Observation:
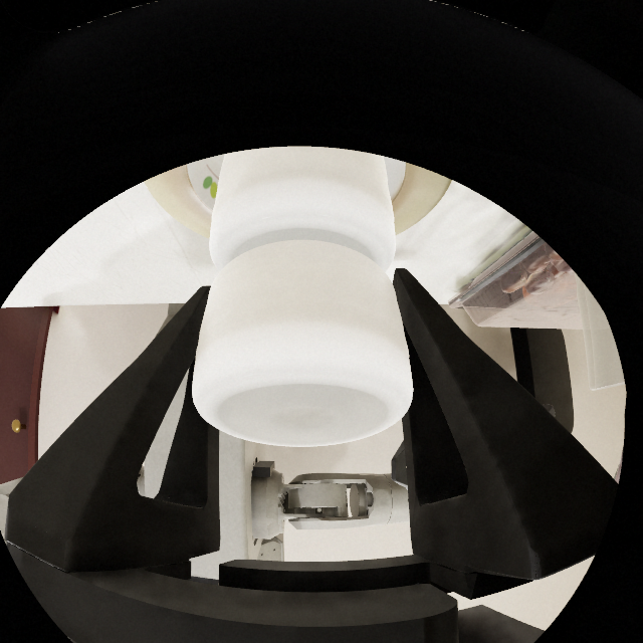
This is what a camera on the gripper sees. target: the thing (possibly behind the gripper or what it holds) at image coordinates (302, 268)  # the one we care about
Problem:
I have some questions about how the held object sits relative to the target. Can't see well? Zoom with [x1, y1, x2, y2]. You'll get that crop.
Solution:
[210, 140, 510, 440]
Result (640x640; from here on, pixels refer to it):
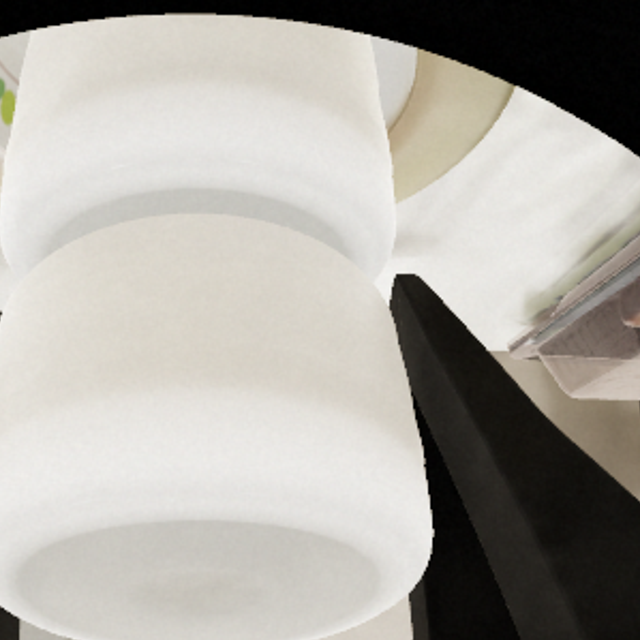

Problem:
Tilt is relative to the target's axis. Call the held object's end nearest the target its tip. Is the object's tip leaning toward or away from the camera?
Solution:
It's leaning away from the camera.

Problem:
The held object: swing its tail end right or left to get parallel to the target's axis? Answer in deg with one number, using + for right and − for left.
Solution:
0

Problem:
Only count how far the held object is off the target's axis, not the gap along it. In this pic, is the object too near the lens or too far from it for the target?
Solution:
Too far

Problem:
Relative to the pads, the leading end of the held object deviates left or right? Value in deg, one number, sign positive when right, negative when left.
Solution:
-1
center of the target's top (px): (196, 274)
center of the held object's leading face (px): (196, 371)
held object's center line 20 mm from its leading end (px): (197, 505)
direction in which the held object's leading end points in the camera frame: [-0.04, -0.80, 0.60]
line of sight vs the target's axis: 63°
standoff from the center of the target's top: 11.1 mm
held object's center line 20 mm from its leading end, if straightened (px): (196, 521)
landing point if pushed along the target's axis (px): (197, 296)
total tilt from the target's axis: 20°
